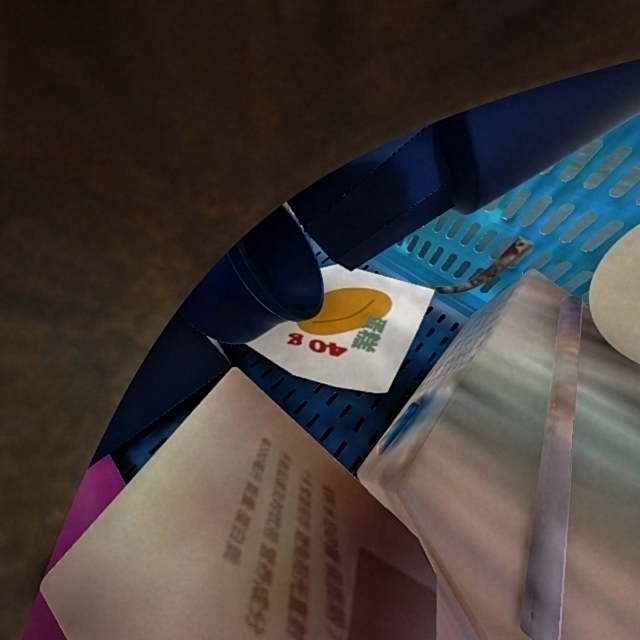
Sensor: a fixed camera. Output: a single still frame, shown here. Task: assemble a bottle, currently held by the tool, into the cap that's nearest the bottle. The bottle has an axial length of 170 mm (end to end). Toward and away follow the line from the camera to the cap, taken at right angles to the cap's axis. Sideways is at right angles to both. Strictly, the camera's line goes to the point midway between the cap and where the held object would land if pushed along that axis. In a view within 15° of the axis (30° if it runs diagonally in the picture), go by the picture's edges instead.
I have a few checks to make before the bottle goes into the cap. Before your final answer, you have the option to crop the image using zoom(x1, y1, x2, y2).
zoom(100, 20, 450, 370)
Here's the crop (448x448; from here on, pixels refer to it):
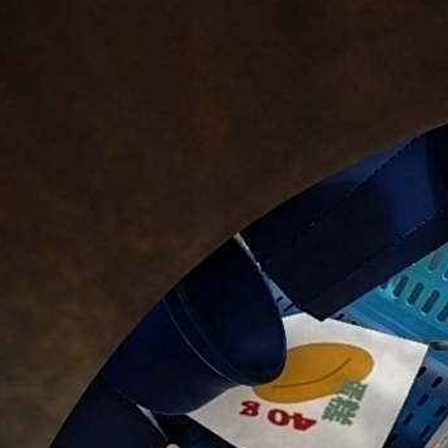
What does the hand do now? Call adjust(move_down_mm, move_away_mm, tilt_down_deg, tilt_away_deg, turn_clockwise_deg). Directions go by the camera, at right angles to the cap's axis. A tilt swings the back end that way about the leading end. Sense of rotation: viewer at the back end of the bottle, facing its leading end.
adjust(6.2, 0.4, 8, -1, 0)
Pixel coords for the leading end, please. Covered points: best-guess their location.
x=278, y=243
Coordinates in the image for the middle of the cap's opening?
x=240, y=297
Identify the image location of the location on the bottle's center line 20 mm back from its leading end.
x=355, y=176
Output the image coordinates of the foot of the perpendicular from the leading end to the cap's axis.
x=290, y=268
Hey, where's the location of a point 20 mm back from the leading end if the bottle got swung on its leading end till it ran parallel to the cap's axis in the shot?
x=361, y=191
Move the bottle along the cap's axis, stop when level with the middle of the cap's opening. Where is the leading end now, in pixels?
x=227, y=275
